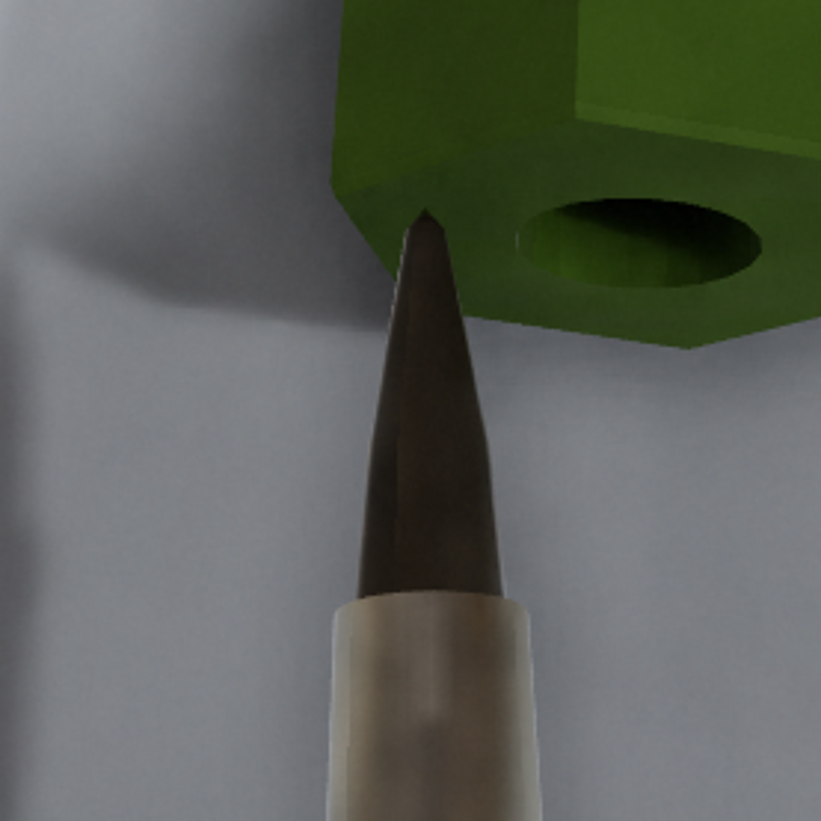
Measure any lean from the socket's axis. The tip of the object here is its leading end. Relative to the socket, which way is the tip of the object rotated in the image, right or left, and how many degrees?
Left, 4 degrees
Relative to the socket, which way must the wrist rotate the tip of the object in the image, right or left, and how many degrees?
Right, 4 degrees
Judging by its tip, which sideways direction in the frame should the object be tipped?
Right
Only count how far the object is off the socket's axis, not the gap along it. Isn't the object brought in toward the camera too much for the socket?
Yes
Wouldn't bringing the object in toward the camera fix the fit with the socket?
No
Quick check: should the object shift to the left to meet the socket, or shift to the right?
It should shift to the right.
